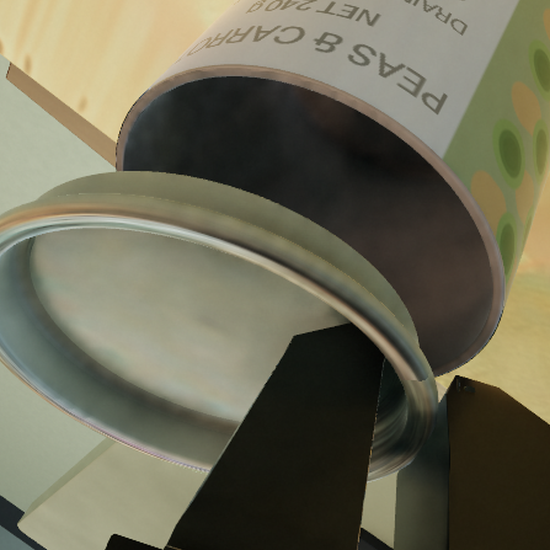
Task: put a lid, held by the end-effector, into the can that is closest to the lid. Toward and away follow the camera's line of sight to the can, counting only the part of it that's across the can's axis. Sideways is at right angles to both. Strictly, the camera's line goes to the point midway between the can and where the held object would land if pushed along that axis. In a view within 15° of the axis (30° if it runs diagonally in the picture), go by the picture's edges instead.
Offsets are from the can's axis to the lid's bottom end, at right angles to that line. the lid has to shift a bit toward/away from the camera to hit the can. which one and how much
toward, 4 mm

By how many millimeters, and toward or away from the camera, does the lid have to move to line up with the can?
4 mm toward the camera.

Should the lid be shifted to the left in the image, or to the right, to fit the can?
It should be shifted to the right.

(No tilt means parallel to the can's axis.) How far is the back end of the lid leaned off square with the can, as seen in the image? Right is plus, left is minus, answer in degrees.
11°
